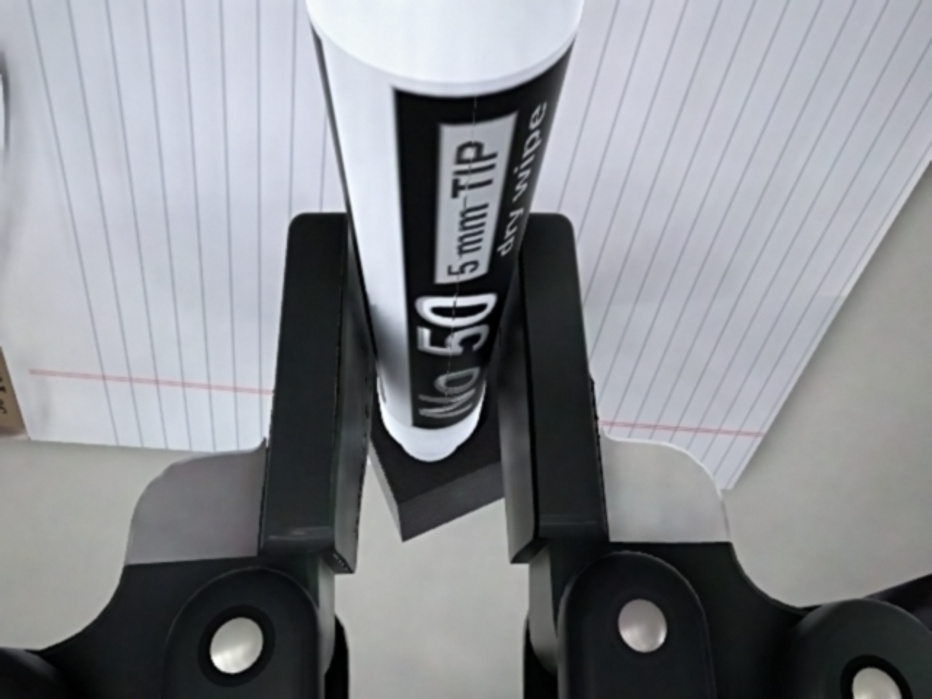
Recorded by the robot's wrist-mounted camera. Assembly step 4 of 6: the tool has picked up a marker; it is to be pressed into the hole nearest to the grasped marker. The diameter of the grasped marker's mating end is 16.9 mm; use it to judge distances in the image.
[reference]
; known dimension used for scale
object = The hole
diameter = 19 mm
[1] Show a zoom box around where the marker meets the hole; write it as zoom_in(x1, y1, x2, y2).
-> zoom_in(230, 170, 680, 620)
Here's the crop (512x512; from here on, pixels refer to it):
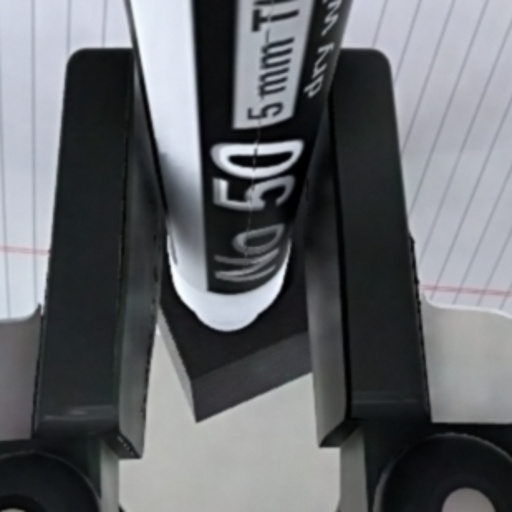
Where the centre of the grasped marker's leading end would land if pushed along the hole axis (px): (226,312)
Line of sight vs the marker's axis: 19°
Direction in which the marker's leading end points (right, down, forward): [-0.06, 0.44, 0.90]
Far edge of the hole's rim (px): (248,212)
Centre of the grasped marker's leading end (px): (227,295)
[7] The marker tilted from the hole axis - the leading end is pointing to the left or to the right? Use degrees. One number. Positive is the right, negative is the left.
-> 0
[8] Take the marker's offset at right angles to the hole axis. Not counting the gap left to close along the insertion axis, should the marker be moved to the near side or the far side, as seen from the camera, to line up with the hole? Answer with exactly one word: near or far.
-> far
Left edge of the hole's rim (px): (194,256)
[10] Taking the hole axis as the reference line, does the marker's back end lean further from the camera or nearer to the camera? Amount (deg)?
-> 1° nearer
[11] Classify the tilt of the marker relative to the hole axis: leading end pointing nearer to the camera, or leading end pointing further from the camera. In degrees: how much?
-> 1° further
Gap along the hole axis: 9 mm
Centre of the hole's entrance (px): (246,259)
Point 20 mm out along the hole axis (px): (250,211)
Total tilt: 1°
